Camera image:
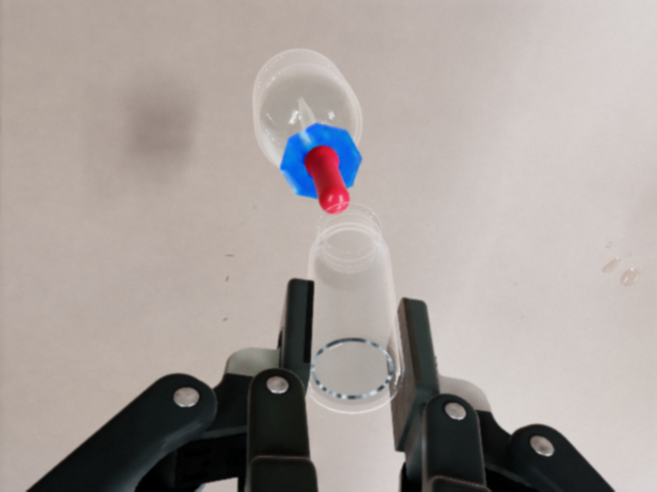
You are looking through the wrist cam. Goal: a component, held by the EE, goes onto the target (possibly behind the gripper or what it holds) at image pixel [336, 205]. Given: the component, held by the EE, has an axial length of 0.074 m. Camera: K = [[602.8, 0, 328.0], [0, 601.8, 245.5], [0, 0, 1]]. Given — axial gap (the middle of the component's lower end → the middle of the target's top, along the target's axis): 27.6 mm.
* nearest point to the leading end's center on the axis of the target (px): [348, 241]

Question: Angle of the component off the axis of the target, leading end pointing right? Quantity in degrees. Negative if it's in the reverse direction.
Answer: 9

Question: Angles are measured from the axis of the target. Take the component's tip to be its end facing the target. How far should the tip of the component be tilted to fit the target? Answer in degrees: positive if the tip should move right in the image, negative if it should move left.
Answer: -9°
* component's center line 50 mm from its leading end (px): [351, 319]
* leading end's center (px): [348, 229]
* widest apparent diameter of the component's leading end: 65 px
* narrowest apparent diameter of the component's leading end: 56 px

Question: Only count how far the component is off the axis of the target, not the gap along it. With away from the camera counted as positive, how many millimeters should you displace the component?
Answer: 4.5 mm

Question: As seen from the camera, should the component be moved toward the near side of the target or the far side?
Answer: far
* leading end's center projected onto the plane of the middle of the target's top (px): [336, 194]

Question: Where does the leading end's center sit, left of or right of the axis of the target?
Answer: right
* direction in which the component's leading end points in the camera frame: [0.02, -0.54, 0.84]
